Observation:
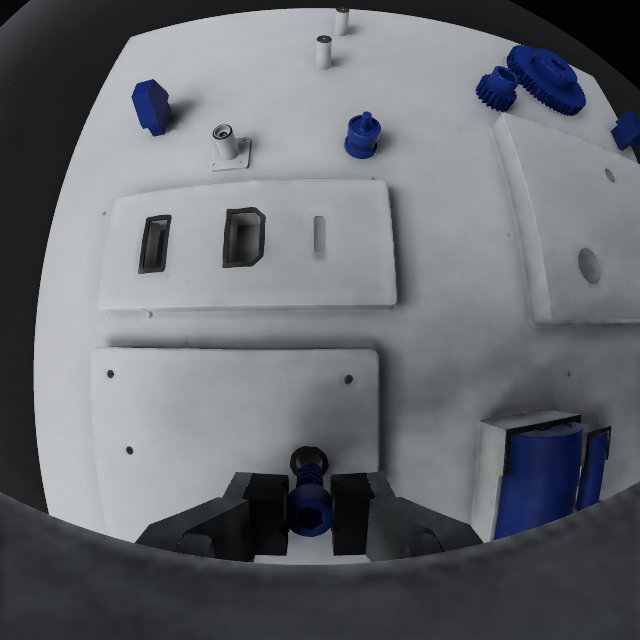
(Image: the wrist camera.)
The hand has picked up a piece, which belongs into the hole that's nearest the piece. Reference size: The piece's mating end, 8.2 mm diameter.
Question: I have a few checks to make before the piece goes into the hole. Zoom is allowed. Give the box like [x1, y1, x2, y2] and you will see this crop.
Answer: [270, 440, 370, 540]
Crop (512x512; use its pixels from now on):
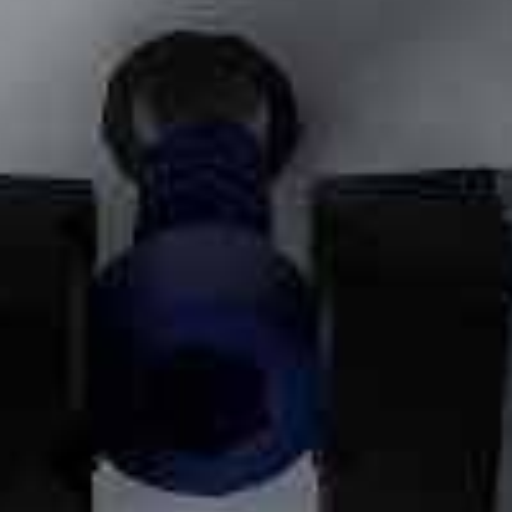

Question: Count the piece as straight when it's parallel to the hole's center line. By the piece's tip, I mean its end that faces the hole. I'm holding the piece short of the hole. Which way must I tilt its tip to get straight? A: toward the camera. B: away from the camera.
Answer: B

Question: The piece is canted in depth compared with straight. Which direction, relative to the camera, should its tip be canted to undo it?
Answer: Away from the camera

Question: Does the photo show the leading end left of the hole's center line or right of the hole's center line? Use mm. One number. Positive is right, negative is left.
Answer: 0.5

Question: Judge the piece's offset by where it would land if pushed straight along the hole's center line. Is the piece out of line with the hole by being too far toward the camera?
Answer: No

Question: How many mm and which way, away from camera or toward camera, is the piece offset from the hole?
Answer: 2.4 mm away from the camera.
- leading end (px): [204, 165]
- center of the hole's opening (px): [199, 121]
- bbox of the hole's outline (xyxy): [133, 58, 267, 182]
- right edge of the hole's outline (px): [267, 124]
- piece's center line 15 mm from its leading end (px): [203, 276]
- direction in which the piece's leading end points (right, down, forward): [-0.02, 0.02, 1.00]
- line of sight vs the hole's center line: 17.7°
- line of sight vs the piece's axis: 26.1°
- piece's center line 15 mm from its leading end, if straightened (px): [200, 249]
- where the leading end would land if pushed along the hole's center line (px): [205, 154]
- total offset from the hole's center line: 2.4 mm
